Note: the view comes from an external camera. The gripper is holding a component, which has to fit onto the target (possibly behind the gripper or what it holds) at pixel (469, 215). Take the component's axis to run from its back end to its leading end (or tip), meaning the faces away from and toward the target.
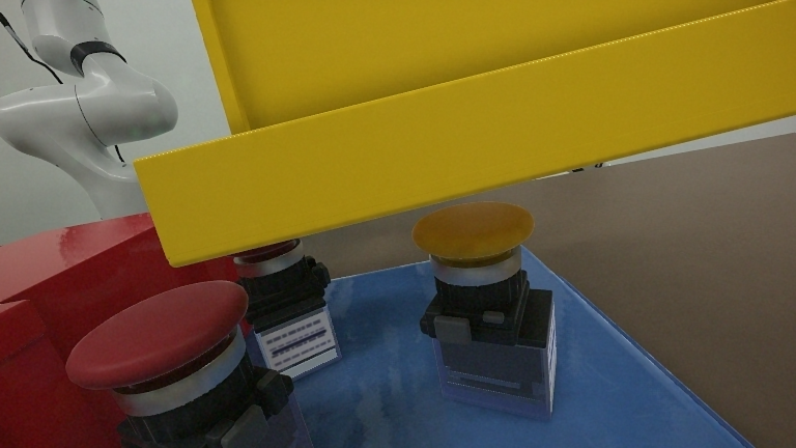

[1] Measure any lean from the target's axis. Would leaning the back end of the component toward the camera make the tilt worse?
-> No
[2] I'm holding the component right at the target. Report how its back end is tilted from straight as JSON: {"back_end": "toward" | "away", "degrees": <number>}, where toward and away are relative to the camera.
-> {"back_end": "away", "degrees": 8}
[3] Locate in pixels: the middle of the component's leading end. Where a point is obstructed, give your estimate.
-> (471, 168)
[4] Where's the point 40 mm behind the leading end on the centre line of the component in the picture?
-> (444, 37)
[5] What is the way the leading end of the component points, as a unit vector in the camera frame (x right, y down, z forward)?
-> [0.24, 0.96, 0.15]
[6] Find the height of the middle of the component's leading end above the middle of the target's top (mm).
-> 15.4 mm
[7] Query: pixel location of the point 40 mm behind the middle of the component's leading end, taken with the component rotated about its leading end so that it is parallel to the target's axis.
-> (455, 29)
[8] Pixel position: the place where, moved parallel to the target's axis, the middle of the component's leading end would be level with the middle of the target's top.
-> (477, 213)
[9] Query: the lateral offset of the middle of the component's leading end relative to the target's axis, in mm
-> 2.9 mm
